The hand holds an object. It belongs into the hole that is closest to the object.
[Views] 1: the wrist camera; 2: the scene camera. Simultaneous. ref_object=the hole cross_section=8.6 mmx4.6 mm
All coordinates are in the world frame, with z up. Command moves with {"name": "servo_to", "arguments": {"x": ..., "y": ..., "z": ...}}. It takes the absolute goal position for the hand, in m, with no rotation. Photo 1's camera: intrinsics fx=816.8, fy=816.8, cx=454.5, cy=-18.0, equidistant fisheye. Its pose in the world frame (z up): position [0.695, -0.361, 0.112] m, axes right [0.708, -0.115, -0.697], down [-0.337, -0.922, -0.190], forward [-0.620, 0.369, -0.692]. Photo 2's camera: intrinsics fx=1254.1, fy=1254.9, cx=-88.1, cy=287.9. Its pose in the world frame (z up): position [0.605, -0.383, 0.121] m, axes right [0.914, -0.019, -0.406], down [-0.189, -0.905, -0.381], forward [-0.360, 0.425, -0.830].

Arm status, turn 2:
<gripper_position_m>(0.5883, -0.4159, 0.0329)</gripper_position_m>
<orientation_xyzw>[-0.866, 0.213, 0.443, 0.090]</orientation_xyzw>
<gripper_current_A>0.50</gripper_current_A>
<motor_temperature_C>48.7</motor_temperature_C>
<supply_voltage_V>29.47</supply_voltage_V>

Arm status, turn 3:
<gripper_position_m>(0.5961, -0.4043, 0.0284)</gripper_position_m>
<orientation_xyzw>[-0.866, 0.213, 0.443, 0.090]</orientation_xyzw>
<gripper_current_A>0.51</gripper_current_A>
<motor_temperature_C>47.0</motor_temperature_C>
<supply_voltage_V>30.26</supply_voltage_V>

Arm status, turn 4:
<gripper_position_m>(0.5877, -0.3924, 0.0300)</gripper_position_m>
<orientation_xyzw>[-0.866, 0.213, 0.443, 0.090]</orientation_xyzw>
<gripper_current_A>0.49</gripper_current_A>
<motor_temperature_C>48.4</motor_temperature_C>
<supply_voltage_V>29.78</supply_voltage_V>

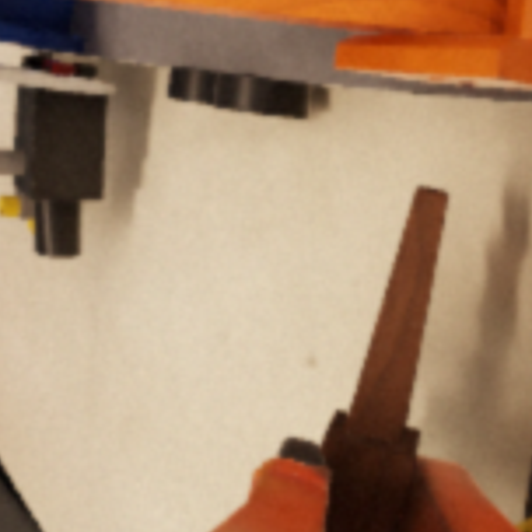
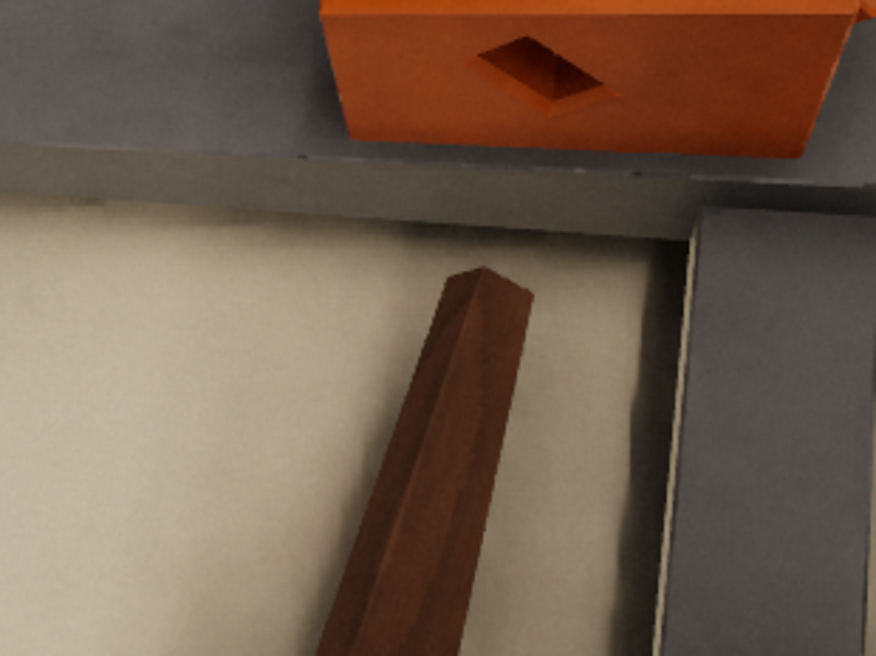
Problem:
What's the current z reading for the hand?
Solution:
0.0300 m
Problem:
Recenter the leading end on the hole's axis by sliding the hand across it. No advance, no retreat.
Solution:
{"name": "servo_to", "arguments": {"x": 0.5892, "y": -0.3929, "z": 0.0316}}
